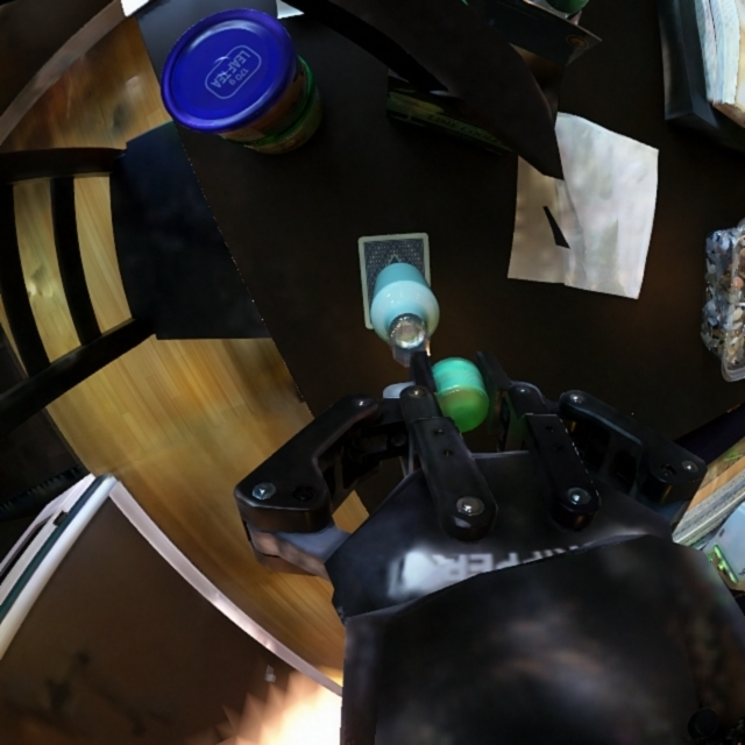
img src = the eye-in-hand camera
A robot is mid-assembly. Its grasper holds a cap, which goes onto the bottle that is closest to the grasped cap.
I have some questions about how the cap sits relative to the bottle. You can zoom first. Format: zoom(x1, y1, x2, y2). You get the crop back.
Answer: zoom(320, 290, 500, 470)
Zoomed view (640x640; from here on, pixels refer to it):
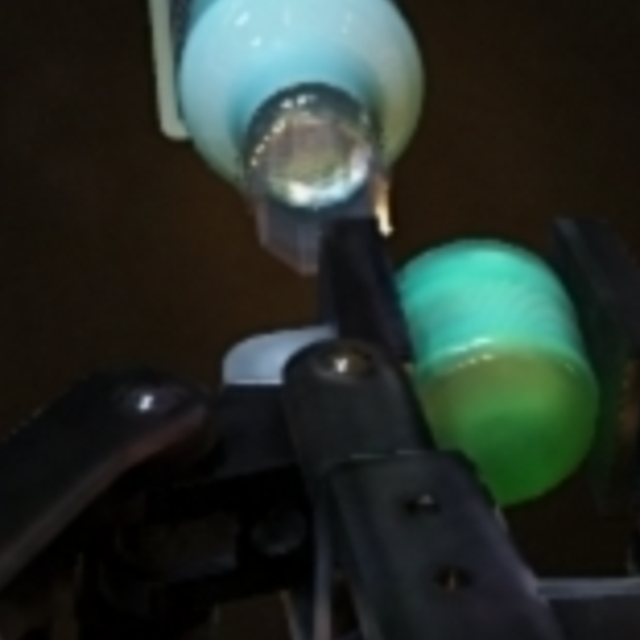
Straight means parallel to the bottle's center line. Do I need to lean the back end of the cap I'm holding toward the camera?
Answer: Yes.
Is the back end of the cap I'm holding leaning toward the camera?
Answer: No.
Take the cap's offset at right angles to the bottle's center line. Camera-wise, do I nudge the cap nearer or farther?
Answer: nearer
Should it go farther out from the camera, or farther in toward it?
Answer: Farther in toward the camera, 5.2 mm.
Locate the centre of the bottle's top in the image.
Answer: (321, 212)
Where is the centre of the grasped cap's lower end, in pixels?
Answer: (469, 328)
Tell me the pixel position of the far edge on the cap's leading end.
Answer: (487, 408)
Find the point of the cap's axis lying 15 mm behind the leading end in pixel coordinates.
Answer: (489, 401)
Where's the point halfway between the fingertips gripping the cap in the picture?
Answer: (459, 291)
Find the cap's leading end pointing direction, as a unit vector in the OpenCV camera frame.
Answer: [0.02, -0.53, 0.85]
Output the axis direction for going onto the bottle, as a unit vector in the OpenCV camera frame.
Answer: [0.04, -0.41, 0.91]
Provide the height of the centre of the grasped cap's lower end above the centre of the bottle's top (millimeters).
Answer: 37.7
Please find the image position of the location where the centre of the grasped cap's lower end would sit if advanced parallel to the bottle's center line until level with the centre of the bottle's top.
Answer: (430, 217)
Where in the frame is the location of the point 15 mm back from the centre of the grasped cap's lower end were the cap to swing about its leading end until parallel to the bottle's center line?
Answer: (489, 387)
